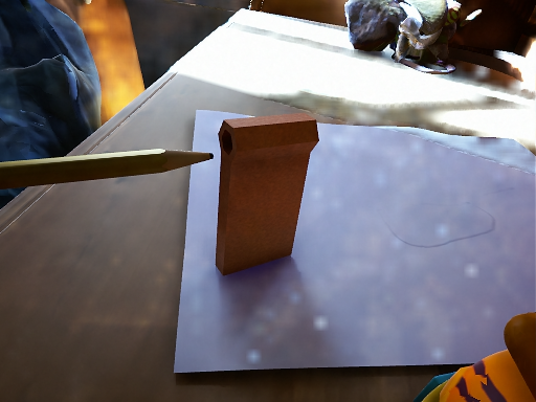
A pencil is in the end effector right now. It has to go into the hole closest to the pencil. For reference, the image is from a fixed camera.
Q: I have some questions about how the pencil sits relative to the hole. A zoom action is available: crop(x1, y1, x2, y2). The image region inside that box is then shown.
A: crop(110, 100, 250, 240)
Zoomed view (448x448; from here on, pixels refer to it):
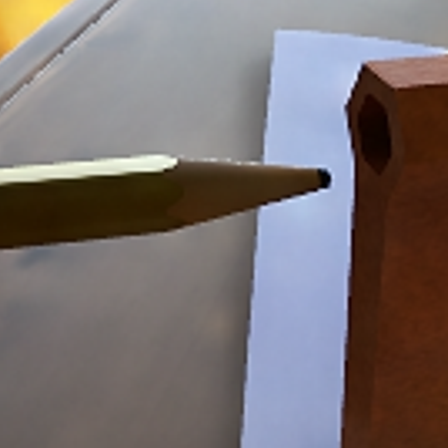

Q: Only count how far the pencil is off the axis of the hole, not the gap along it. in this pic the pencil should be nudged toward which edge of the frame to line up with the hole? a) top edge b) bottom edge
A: a

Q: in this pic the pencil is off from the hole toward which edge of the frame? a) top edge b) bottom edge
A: b

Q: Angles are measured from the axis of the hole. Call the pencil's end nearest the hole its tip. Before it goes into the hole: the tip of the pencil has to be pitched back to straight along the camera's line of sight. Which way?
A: Away from the lens

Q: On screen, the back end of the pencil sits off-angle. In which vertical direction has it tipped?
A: Up

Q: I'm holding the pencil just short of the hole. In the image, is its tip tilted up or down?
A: Down
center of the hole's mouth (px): (374, 134)
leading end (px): (332, 178)
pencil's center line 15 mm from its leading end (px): (185, 192)
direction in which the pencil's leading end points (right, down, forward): [0.93, -0.13, 0.34]
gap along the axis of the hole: 5.0 mm
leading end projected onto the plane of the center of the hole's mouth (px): (375, 172)
